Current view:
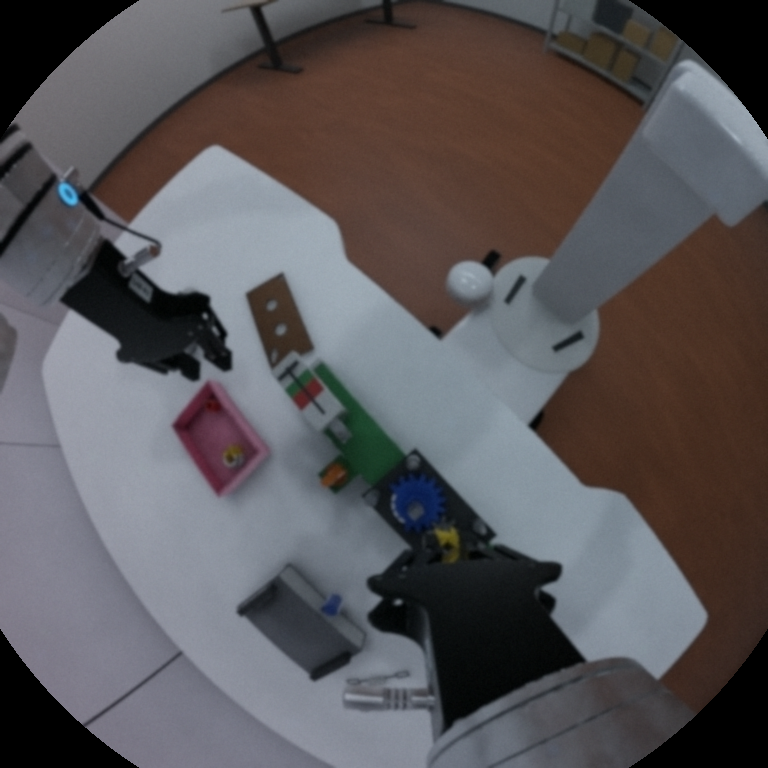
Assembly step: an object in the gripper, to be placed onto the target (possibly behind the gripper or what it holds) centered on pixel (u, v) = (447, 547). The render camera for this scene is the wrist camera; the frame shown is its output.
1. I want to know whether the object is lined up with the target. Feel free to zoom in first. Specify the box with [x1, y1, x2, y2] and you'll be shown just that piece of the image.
[410, 480, 510, 580]
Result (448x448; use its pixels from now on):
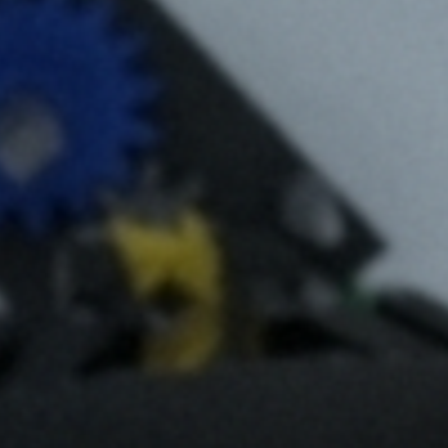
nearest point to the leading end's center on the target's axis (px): [169, 310]
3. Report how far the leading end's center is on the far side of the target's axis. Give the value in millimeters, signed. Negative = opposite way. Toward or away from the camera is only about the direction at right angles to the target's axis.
-2.2
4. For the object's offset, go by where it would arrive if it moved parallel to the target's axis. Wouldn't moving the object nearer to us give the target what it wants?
No
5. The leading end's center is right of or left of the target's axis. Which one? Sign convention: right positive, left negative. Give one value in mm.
-1.5
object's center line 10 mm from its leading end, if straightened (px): [162, 324]
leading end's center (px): [156, 301]
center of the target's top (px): [166, 302]
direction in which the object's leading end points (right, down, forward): [0.04, 0.33, 0.94]
